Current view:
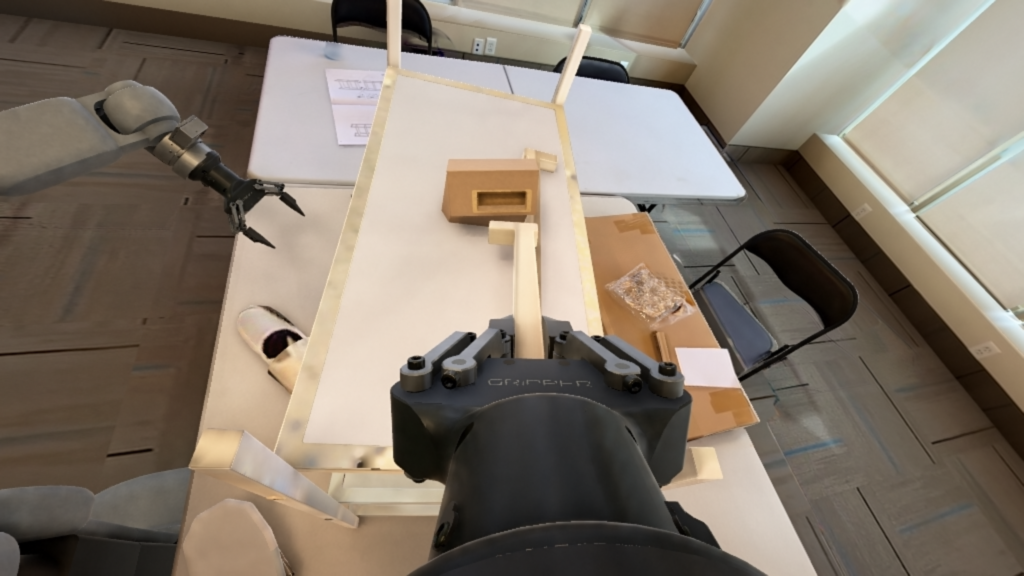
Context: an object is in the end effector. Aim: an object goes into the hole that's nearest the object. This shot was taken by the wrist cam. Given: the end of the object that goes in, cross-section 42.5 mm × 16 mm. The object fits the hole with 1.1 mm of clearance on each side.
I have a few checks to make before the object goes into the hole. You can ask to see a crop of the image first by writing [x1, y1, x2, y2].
[410, 170, 630, 390]
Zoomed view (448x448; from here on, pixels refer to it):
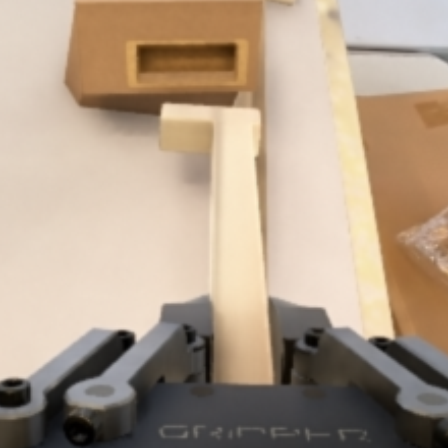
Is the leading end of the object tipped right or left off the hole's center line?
Right
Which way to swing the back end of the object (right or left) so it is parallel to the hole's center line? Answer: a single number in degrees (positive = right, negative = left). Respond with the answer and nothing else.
+4
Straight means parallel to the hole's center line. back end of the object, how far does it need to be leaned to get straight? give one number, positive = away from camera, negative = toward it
+4°
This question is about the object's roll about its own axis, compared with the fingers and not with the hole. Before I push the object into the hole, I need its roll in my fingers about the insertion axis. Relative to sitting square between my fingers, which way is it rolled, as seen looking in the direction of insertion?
Clockwise
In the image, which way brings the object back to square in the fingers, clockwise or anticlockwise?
anticlockwise
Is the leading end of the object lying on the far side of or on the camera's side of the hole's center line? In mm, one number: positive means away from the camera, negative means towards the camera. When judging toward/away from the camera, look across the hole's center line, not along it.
+22.2
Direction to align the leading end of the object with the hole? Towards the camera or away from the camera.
Towards
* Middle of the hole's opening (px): [187, 63]
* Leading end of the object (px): [210, 122]
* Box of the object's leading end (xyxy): [161, 102, 259, 141]
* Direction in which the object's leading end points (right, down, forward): [0.01, -0.54, 0.84]
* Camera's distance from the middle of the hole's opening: 35.2 cm
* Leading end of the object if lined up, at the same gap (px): [189, 77]
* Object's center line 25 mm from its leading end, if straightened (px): [214, 150]
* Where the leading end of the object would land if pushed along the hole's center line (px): [207, 106]
